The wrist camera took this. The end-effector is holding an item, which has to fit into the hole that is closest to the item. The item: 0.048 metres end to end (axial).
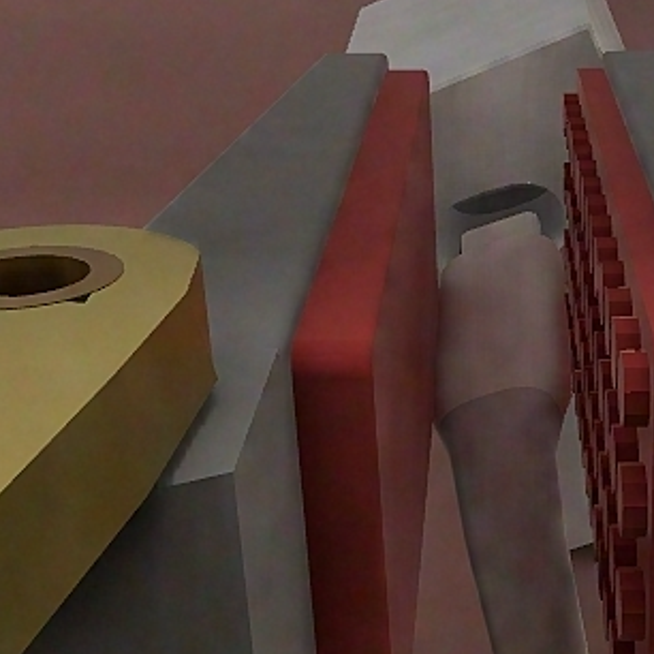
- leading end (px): (499, 227)
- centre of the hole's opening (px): (498, 234)
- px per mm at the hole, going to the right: 10.9
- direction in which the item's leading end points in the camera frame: [-0.09, -0.59, 0.80]
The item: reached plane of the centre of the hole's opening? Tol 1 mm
no
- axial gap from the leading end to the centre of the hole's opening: 11 mm
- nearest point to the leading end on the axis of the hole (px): (496, 288)
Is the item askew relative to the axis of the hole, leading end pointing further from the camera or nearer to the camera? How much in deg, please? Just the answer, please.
5° nearer
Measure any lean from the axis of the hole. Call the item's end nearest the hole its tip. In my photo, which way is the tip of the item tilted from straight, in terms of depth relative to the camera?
Toward the camera
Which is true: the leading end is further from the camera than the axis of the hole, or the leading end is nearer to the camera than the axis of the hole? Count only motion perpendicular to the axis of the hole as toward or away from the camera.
nearer
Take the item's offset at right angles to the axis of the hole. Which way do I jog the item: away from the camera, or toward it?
away
